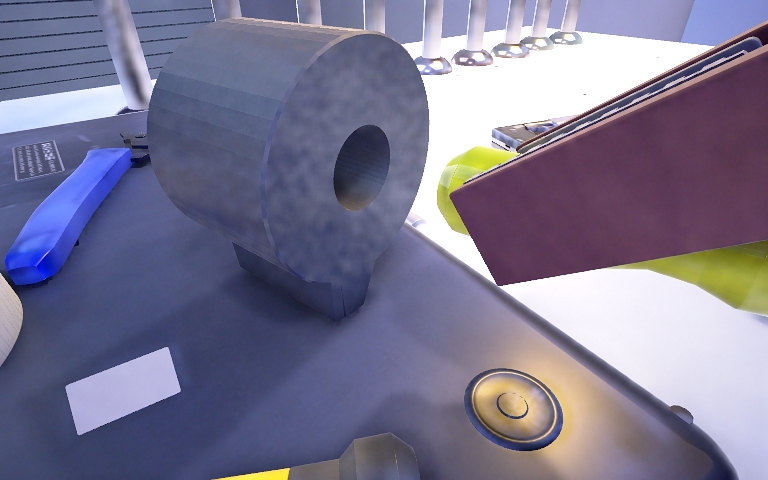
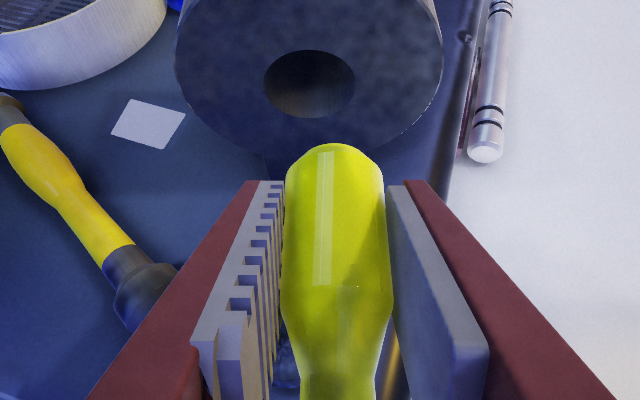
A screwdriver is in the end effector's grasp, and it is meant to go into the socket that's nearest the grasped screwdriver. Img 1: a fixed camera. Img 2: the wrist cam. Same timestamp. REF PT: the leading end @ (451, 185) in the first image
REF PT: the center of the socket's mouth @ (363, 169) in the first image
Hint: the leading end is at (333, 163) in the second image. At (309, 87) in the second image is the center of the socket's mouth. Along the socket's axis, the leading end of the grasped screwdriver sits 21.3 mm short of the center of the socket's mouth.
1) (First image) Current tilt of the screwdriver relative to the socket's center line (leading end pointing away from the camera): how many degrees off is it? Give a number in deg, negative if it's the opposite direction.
2
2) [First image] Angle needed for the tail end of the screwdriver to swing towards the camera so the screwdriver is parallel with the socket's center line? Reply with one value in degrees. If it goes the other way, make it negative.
-2
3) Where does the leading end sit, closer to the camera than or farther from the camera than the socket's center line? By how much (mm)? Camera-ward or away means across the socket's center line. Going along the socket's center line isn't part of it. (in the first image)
Farther, 4.0 mm
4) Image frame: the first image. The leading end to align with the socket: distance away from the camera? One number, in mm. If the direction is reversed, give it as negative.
-4.0
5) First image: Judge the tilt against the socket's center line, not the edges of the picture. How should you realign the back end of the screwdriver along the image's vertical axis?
Tilt it down
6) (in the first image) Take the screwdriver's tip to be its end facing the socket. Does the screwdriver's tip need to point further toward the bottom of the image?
No
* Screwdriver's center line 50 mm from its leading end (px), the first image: (732, 258)
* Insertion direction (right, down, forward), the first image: [-0.79, -0.33, 0.51]
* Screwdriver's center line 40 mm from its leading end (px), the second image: (338, 378)
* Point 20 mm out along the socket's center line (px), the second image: (310, 159)
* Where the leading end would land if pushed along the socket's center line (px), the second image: (330, 86)
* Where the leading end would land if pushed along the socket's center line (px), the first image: (375, 162)
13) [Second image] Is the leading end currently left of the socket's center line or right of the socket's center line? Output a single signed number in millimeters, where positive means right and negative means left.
4.6
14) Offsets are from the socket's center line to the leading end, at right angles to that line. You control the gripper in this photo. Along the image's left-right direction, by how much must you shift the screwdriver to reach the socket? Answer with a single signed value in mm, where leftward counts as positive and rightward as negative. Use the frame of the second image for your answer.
+4.6 mm
